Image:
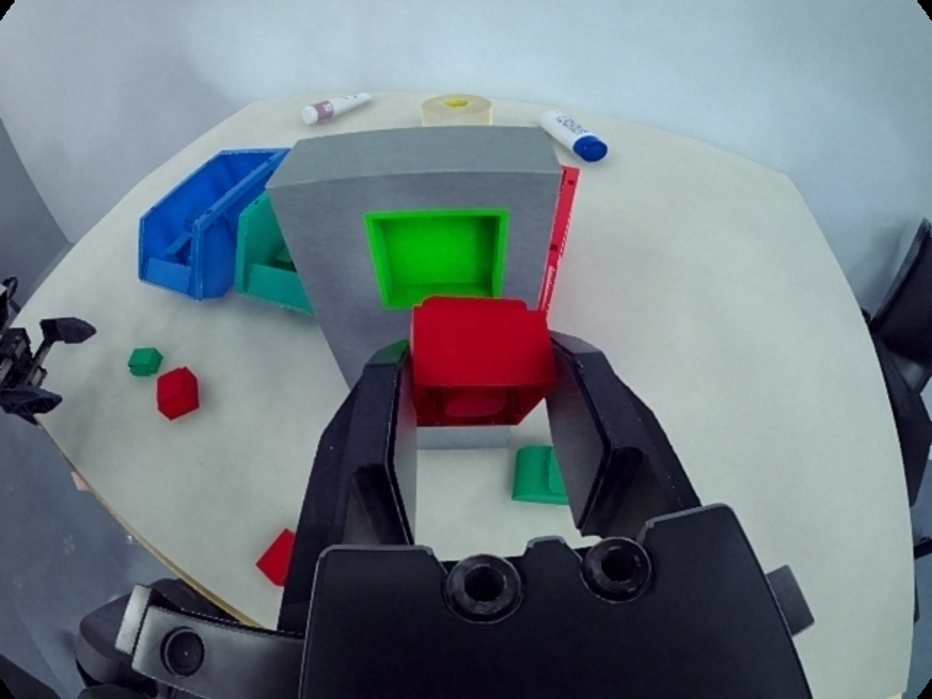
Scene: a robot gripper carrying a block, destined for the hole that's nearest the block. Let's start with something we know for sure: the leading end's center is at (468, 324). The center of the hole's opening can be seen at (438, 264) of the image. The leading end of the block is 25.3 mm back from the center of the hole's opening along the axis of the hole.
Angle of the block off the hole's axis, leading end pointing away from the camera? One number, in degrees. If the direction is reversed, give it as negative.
-9
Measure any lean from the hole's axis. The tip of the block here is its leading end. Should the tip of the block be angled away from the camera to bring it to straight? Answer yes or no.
yes
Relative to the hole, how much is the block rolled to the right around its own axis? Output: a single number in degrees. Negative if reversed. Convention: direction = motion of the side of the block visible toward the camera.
9
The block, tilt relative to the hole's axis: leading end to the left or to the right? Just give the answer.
Left
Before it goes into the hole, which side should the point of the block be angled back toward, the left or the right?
It should be angled back toward the right.
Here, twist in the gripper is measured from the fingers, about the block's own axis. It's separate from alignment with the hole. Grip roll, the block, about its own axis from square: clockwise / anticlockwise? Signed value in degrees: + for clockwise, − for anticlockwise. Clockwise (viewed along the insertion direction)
10
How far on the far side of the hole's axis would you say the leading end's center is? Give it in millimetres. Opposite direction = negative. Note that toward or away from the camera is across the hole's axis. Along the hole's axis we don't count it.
-1.0
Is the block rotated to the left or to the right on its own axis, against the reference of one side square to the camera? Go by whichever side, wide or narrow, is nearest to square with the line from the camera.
Right
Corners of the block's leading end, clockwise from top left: (422, 294), (530, 299), (503, 348), (415, 347)
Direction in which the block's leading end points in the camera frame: [-0.06, -0.89, 0.46]
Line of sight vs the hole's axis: 42°
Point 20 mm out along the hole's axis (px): (436, 312)
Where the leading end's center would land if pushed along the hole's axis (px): (466, 261)
